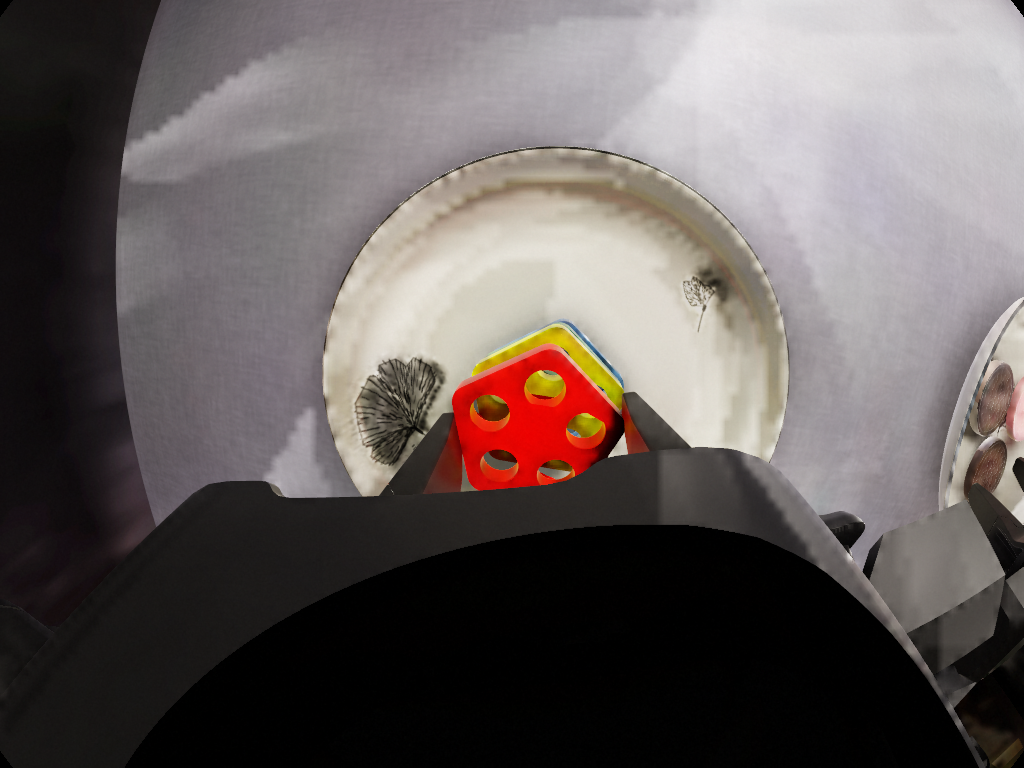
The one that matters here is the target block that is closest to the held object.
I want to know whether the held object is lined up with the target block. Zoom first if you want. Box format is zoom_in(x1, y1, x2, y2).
zoom_in(390, 190, 750, 550)
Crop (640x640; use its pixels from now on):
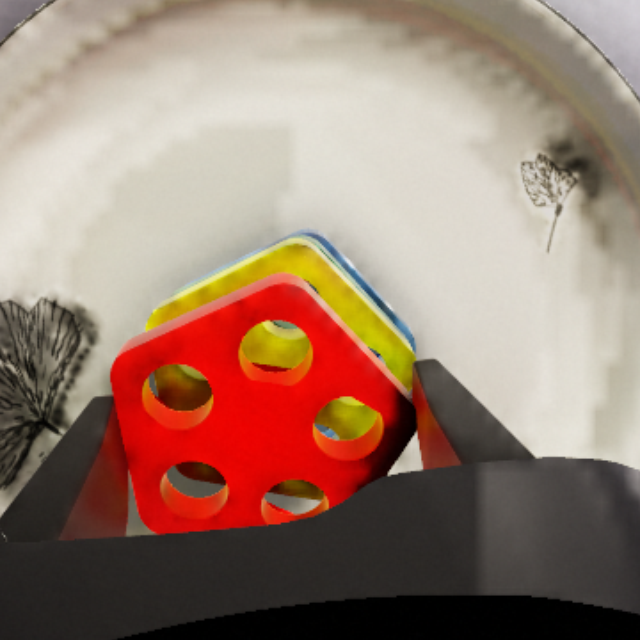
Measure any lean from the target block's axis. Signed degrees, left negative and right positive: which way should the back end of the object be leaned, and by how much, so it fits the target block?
-3°
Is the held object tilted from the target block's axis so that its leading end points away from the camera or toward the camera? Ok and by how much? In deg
3 degrees toward
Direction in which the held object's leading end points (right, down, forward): [0.06, -0.34, 0.94]
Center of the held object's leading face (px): (258, 419)
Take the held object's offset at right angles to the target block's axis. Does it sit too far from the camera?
Yes.
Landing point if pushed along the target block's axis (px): (261, 397)
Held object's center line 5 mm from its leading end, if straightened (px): (257, 430)
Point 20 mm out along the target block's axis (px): (273, 424)
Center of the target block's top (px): (276, 385)
